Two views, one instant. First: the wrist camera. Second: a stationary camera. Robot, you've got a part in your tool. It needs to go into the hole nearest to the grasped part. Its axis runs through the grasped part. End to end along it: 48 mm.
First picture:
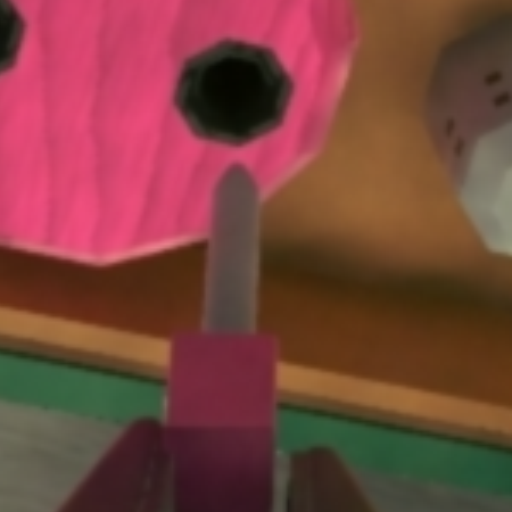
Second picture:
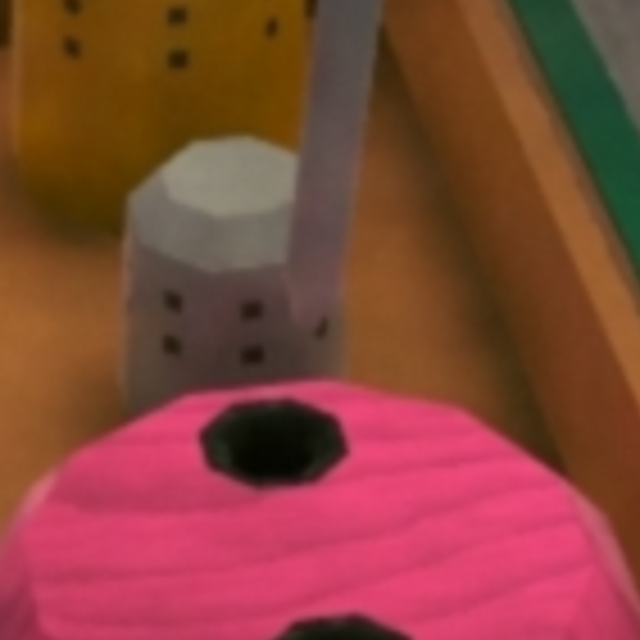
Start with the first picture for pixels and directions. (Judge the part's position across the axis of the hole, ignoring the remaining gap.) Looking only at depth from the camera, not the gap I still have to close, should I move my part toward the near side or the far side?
Toward the near side.
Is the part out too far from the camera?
Yes
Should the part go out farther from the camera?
No
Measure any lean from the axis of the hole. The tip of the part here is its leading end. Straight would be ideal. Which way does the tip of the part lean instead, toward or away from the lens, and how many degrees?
Toward the lens, 2°
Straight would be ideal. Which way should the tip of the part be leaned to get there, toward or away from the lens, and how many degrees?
Away from the lens, 2°
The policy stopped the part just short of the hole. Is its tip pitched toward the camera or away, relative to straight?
Its tip is pitched toward the camera.
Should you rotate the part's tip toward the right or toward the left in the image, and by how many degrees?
Toward the left, 6°
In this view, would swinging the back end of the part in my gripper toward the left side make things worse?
Yes
